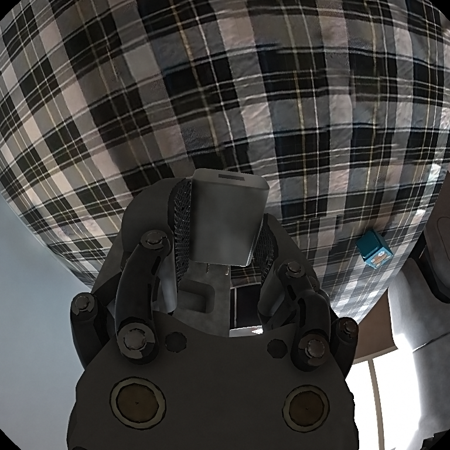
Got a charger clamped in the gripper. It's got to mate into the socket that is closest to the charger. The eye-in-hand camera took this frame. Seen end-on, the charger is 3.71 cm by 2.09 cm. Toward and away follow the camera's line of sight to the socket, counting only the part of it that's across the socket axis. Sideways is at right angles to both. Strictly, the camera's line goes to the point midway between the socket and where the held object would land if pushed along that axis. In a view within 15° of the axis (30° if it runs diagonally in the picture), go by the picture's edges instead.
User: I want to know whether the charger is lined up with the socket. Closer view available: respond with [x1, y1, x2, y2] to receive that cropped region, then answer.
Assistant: [120, 130, 320, 330]
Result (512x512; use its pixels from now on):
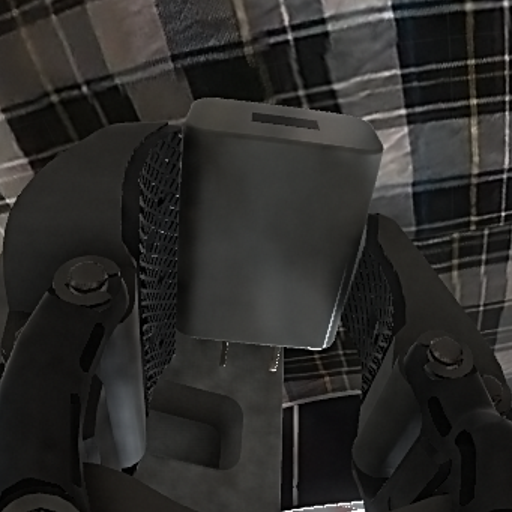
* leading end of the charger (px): [247, 363]
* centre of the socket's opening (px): [172, 418]
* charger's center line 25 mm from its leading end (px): [259, 284]
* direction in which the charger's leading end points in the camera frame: [-0.13, 0.84, 0.52]

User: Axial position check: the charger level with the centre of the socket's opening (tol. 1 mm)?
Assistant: no
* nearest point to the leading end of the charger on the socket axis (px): [189, 390]
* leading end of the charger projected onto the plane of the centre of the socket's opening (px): [226, 392]

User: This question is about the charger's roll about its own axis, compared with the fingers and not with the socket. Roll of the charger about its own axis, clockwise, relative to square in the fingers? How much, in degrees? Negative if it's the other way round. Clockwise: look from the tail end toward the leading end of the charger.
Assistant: -1

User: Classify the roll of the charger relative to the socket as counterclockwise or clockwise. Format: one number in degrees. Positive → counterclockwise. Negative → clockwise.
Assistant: -1

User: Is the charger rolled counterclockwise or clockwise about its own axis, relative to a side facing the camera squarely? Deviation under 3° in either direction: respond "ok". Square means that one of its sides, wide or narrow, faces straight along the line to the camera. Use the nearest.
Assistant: counterclockwise

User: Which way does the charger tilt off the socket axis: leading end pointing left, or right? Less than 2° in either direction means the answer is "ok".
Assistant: right

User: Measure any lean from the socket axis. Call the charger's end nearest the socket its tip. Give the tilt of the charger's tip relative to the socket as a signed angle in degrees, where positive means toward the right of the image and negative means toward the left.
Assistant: +18°

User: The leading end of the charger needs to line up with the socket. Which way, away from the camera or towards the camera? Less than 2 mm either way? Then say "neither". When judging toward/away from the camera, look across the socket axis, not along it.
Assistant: towards

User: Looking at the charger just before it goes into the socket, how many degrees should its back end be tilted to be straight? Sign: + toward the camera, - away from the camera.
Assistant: +5°

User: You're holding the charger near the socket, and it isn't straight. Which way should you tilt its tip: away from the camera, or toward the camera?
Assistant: away
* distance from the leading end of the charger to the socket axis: 0.0185 m
